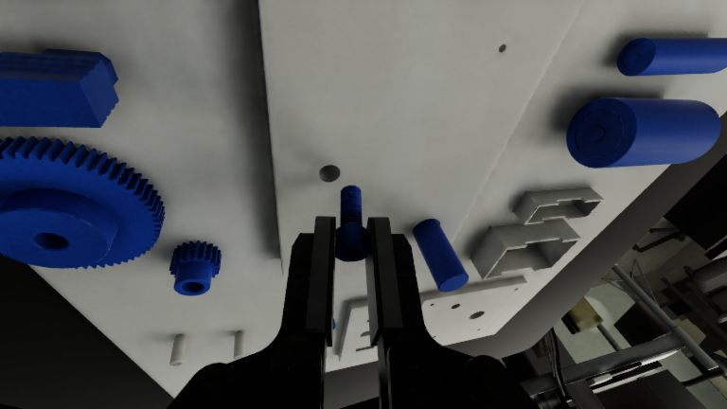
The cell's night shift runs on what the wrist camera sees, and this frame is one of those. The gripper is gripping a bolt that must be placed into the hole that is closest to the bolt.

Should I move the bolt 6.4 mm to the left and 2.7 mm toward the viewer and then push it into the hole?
Not yet. Swing the bolt's back end 13 deg to the right and 4 deg toward the viewer, pivoting on its leading end. Then make that move, and slide it straight in.

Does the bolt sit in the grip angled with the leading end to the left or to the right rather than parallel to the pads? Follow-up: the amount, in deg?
0 deg

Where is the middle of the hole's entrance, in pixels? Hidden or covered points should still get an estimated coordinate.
(329, 173)

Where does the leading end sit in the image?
(350, 191)

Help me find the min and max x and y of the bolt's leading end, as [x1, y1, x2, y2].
[340, 184, 361, 198]

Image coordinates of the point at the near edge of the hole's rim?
(326, 165)

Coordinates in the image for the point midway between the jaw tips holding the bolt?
(351, 247)

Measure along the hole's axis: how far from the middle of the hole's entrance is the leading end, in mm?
11.1 mm

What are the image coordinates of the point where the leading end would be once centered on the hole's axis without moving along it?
(334, 191)

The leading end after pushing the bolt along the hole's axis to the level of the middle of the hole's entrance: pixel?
(345, 174)
